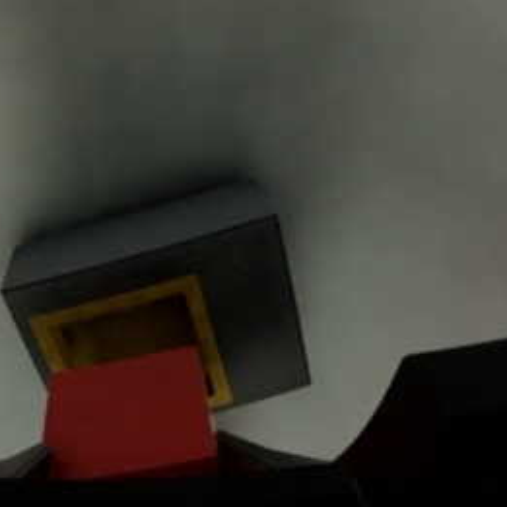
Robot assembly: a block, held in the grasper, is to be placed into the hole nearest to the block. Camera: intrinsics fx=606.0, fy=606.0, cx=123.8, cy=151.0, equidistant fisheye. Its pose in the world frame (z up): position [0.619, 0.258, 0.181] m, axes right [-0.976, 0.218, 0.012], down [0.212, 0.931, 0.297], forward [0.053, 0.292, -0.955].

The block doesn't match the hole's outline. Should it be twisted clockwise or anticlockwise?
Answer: anticlockwise
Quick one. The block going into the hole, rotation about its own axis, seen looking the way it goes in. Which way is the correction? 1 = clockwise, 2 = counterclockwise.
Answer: 2
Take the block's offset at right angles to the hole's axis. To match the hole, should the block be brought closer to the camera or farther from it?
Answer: Closer
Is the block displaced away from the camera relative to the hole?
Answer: Yes
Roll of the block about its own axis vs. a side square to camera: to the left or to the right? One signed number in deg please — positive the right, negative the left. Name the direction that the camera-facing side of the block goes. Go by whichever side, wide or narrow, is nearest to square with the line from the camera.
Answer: -11
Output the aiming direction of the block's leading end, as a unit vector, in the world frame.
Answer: [0.00, -0.04, -1.00]
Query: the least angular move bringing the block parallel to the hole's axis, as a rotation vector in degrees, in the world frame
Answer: [2, 0, 0]
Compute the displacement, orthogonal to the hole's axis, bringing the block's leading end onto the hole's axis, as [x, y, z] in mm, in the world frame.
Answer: [0.1, -2.0, 0.0]
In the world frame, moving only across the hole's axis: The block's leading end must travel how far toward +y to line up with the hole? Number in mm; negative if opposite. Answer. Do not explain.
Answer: -2
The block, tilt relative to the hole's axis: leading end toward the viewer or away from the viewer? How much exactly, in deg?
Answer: Toward, 2 degrees
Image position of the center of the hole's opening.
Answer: [135, 364]
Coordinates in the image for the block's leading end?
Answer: [138, 411]
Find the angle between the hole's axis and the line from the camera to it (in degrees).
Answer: 37 degrees
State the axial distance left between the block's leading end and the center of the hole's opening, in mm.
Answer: 20 mm
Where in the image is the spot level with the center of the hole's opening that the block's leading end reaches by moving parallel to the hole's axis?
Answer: [136, 369]
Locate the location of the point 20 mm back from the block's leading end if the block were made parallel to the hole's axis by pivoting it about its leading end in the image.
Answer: [141, 461]
